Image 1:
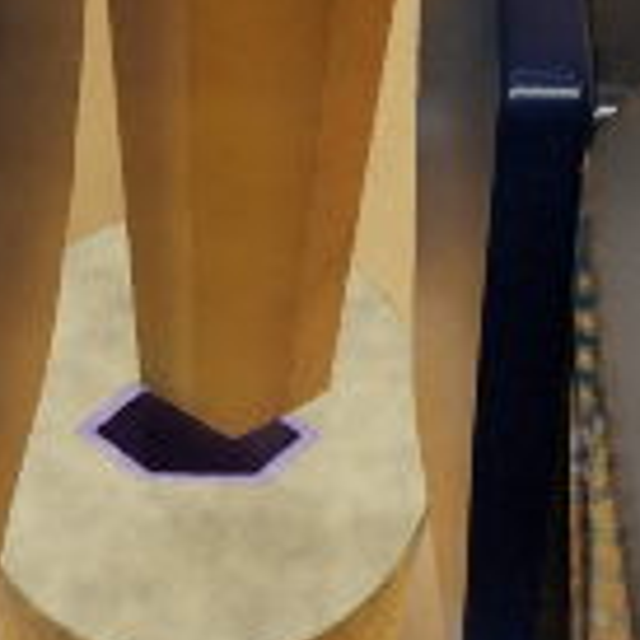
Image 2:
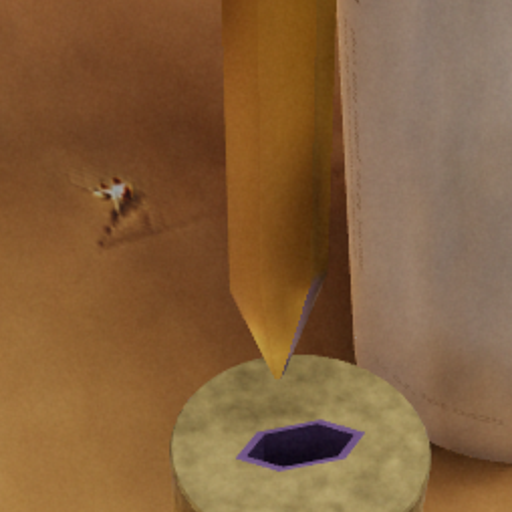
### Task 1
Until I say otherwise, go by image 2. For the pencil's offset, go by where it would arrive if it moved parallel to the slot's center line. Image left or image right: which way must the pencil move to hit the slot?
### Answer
Image right
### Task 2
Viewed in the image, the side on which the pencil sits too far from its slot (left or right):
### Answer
Left
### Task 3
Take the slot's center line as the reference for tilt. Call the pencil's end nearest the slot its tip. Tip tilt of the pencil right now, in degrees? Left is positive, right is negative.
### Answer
-1.7°
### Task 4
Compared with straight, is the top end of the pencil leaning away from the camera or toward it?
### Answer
Away
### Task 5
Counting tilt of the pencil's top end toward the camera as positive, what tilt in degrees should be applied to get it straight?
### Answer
5.4°
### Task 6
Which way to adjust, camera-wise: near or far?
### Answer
Near.
